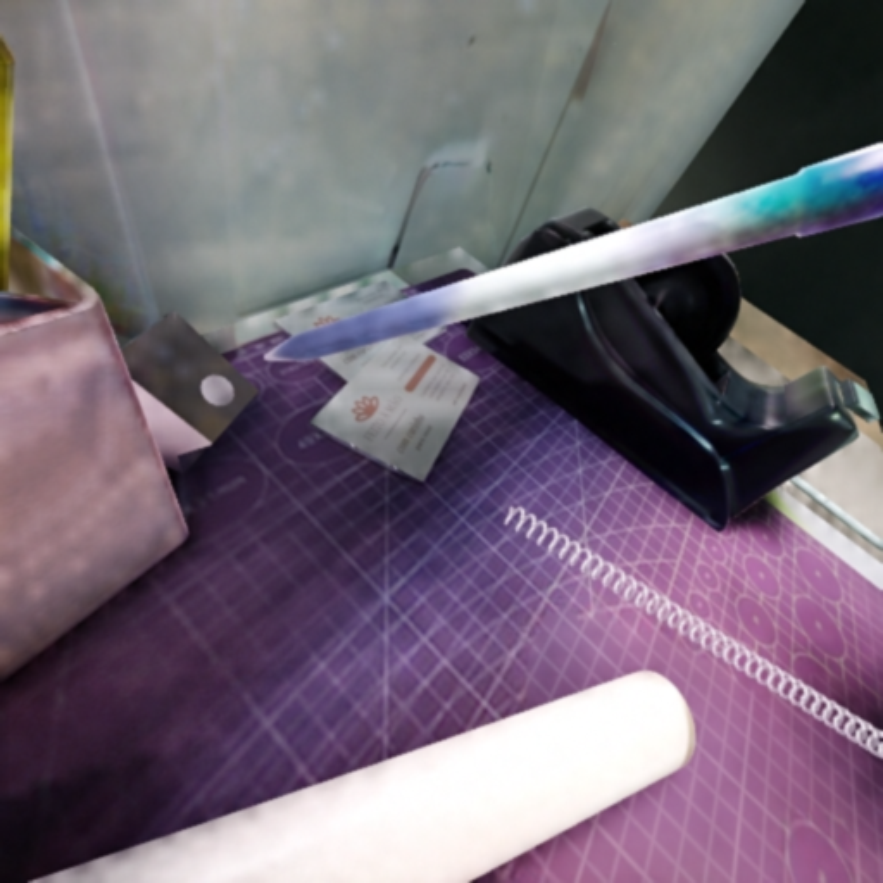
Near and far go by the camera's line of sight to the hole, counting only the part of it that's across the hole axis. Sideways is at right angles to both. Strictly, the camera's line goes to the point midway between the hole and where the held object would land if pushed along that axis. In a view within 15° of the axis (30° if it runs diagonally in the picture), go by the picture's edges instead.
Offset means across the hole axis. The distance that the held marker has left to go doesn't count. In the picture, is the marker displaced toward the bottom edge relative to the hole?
No
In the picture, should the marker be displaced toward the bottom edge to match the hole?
Yes
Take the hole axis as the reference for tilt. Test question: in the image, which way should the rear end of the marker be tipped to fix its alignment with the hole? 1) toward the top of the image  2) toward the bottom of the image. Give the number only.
1
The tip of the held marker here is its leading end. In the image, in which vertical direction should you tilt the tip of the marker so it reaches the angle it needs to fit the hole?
Down
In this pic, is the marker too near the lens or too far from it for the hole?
Too near
